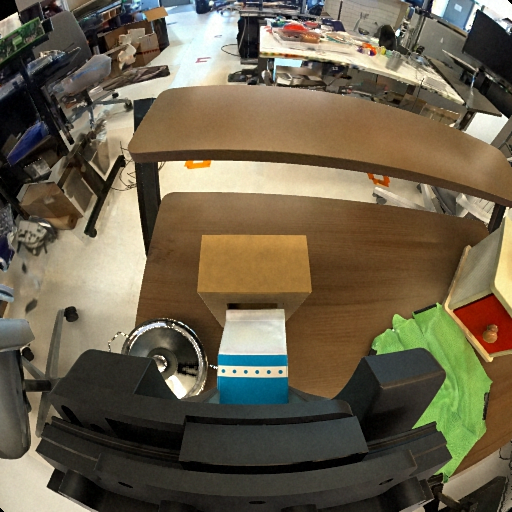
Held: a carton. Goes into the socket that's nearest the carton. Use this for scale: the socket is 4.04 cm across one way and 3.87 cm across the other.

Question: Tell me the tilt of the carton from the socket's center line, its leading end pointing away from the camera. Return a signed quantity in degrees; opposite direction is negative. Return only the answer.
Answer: -0.2

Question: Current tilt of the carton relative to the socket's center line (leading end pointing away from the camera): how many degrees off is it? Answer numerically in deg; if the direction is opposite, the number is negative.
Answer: -0.2

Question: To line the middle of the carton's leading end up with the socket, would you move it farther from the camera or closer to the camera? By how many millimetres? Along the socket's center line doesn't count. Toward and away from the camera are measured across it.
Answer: Can't tell exactly from this view: somewhere between 13.0 mm farther and 28.0 mm farther. A closer look or another angle would help.

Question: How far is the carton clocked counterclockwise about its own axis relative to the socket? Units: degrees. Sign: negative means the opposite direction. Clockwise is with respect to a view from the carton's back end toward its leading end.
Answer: +8.1

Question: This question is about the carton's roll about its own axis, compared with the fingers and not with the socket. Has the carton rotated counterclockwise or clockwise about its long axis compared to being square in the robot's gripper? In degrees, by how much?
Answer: 7.6° counterclockwise

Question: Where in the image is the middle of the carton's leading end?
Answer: [254, 308]

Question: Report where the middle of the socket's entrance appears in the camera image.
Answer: [254, 309]

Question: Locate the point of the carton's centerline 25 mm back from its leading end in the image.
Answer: [255, 347]

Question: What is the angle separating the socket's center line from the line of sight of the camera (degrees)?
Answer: 77.8

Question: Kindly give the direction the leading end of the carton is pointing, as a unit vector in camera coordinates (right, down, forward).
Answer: [-0.01, -0.91, 0.41]

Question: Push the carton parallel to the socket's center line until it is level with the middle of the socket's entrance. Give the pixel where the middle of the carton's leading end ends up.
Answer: [254, 301]

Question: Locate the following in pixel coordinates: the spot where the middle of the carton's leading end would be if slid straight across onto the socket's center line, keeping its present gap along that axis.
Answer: [254, 316]

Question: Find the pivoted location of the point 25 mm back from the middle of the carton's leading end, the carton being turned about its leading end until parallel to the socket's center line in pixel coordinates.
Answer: [255, 347]

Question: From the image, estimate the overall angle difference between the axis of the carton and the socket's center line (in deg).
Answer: 0.4
